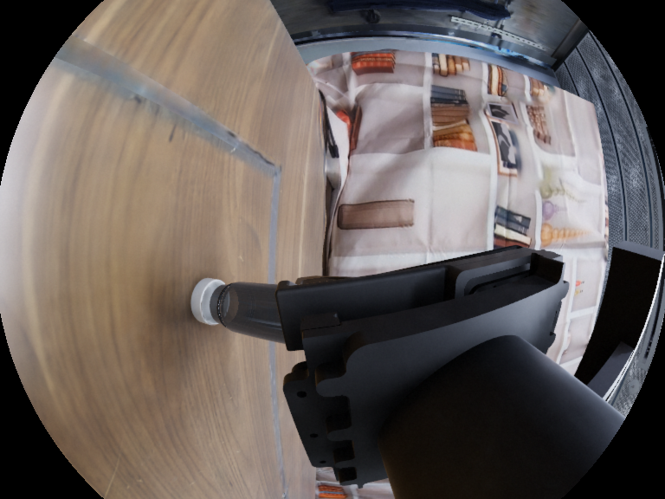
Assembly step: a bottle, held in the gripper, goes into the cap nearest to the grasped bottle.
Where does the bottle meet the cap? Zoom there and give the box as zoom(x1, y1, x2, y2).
zoom(180, 250, 310, 380)
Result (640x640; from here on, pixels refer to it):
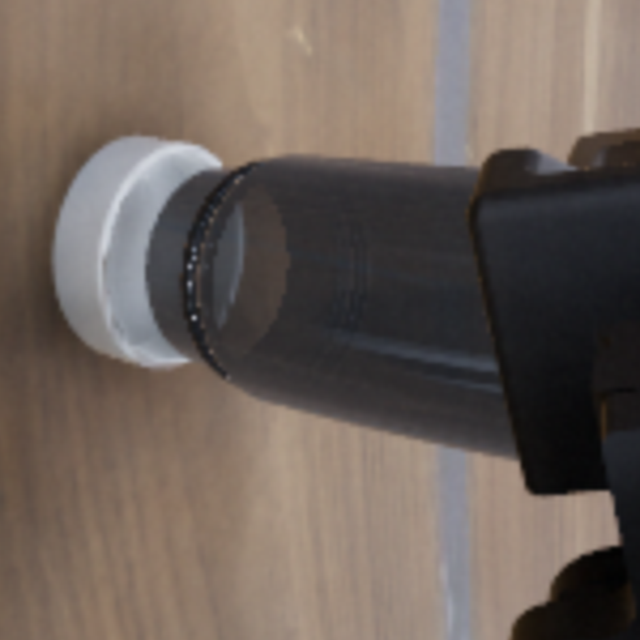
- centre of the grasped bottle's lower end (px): [220, 266]
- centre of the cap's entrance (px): [178, 258]
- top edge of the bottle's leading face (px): [238, 169]
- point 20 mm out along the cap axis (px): [280, 281]
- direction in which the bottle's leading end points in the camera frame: [-0.93, 0.02, 0.36]
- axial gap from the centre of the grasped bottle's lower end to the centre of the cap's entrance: 8.5 mm
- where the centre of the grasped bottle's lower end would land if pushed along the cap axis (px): [179, 256]
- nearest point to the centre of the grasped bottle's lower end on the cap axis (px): [220, 268]

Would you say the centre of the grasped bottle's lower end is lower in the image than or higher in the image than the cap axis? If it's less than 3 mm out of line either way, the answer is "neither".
neither

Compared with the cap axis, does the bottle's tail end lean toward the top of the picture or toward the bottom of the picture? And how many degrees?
2 degrees up

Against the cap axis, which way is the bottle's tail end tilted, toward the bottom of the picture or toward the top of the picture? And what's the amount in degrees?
2 degrees up

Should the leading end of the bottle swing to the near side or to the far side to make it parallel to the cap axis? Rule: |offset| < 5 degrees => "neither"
near side

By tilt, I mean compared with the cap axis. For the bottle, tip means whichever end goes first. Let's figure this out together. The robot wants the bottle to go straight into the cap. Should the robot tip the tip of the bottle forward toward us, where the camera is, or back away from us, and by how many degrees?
Forward toward us, 9 degrees.
